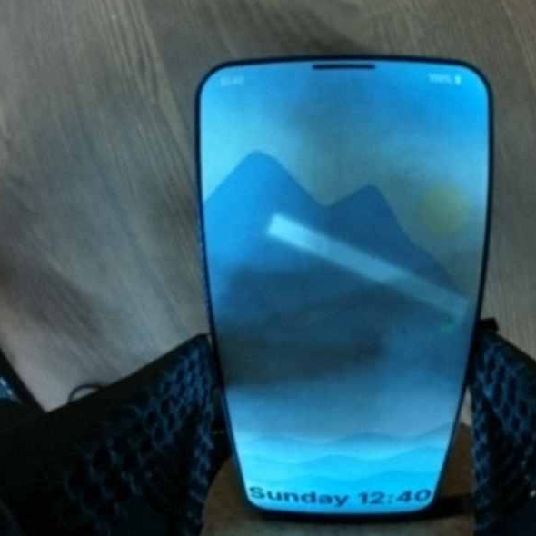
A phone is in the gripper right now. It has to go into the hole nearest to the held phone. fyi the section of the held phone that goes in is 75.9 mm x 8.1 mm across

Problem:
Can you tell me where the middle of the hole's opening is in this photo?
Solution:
[374, 513]

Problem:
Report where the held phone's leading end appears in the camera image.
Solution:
[339, 508]

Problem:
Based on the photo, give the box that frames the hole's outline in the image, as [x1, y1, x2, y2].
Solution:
[279, 495, 464, 520]

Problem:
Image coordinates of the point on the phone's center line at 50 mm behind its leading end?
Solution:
[342, 426]

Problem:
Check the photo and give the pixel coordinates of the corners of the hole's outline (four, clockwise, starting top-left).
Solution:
[282, 501], [460, 495], [464, 513], [279, 520]

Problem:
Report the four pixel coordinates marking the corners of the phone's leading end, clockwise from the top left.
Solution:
[261, 495], [418, 498], [421, 512], [257, 509]

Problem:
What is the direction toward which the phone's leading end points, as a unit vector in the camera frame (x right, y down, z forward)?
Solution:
[0.01, 0.98, 0.21]

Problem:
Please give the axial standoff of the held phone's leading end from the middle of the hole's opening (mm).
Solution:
4.1 mm

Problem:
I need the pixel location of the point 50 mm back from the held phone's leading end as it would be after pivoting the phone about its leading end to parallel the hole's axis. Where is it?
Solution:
[342, 439]

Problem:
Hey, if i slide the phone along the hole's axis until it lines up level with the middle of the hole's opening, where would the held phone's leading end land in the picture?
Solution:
[339, 512]

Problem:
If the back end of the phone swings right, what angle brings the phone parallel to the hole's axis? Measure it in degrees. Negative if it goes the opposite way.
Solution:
+1

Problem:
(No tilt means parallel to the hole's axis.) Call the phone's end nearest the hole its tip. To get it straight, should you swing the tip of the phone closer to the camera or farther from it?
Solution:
farther

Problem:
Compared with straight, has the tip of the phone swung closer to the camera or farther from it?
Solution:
closer

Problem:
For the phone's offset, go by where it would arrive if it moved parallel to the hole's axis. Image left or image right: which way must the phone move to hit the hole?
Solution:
Image right
